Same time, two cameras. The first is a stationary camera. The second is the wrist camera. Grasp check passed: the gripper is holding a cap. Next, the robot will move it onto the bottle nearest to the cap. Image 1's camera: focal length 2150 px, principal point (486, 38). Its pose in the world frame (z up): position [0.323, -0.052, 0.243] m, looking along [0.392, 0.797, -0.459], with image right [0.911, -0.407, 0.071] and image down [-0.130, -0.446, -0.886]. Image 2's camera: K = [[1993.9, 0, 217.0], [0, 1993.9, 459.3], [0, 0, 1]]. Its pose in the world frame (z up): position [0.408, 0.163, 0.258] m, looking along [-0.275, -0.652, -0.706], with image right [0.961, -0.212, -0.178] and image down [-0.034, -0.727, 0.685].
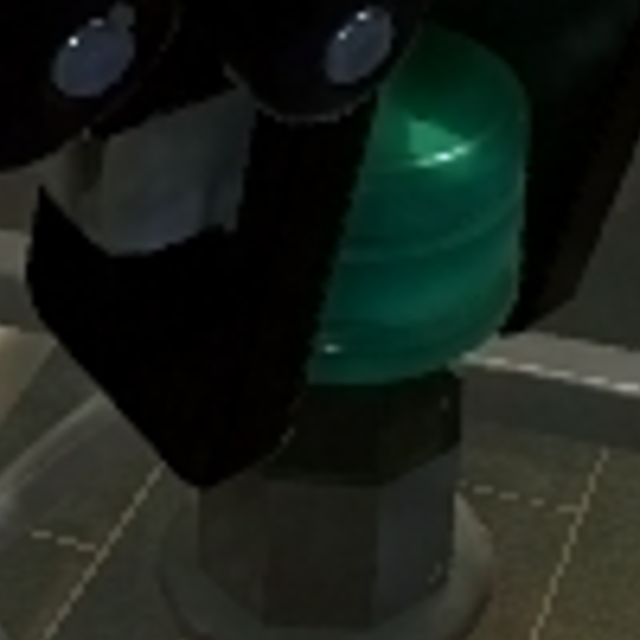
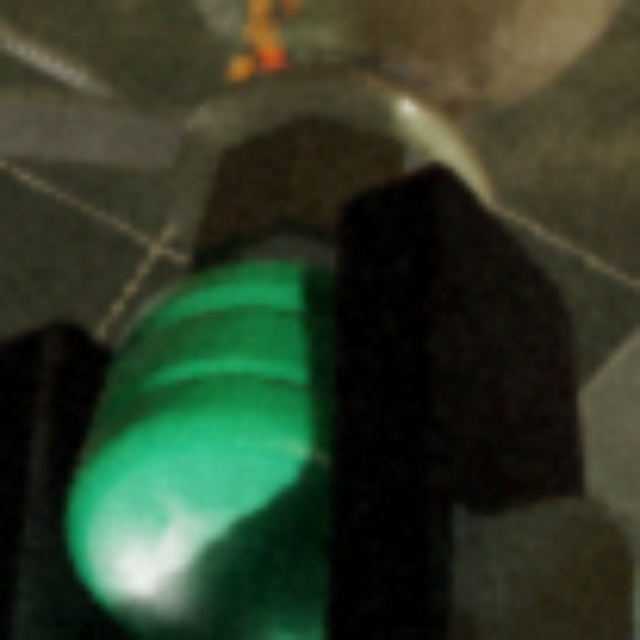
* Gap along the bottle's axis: 9.7 mm
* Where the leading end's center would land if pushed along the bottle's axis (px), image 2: (309, 312)
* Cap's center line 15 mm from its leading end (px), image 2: (255, 548)
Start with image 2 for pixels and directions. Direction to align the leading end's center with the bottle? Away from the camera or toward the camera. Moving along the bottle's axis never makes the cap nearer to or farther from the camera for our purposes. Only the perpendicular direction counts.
Away
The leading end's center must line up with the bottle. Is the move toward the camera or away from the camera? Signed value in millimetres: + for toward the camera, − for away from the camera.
-1.7
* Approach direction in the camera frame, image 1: [-0.07, 0.89, 0.46]
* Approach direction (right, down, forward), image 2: [0.18, -0.69, 0.71]
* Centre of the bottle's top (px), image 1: (334, 402)
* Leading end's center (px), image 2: (290, 398)
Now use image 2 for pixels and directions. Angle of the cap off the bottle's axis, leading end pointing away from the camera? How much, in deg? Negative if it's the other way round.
0
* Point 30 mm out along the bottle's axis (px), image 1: (351, 51)
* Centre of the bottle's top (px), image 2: (302, 328)
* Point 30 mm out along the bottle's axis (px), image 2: (234, 623)
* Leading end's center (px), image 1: (343, 282)
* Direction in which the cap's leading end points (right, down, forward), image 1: [-0.07, 0.88, 0.46]
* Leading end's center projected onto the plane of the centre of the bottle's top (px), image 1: (337, 388)
